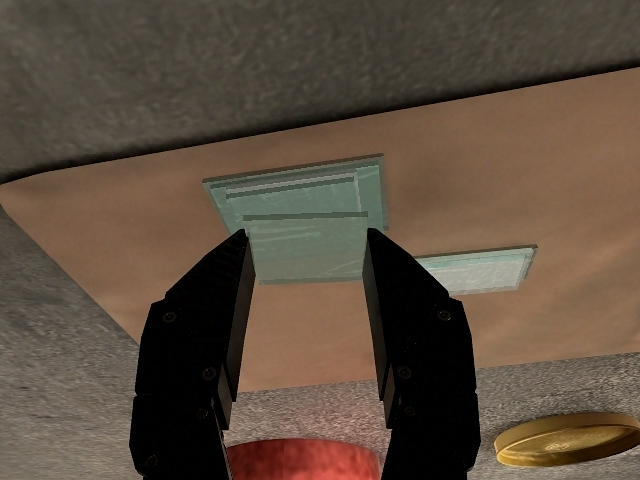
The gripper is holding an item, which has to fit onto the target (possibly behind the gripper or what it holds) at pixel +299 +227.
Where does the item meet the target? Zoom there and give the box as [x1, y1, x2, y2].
[210, 130, 490, 410]
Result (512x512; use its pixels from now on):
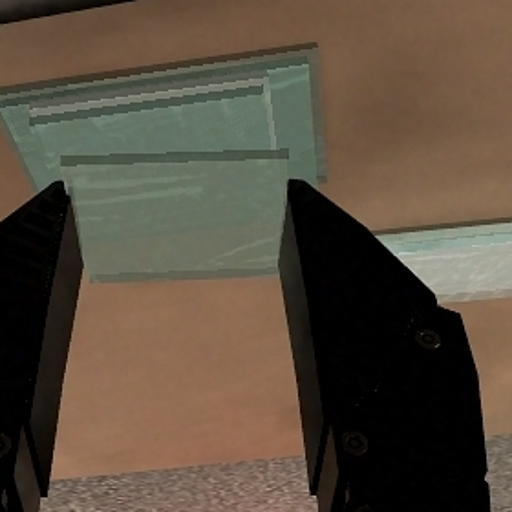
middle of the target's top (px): [163, 177]
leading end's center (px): [179, 216]
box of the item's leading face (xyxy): [60, 148, 288, 273]
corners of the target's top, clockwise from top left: [26, 125], [265, 93], [282, 222], [81, 245]
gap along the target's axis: 8.2 mm
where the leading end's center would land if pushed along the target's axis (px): [179, 191]
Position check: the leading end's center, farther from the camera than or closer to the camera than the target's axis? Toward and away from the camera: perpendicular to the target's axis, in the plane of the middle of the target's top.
farther
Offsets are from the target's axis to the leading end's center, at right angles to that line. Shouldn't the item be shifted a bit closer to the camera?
Yes
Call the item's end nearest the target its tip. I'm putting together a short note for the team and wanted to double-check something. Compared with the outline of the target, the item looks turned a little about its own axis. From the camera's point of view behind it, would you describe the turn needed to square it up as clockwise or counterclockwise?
Counterclockwise
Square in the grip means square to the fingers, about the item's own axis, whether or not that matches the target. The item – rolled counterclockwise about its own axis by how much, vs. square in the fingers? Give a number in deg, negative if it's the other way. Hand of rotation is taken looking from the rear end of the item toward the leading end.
2
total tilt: 0°
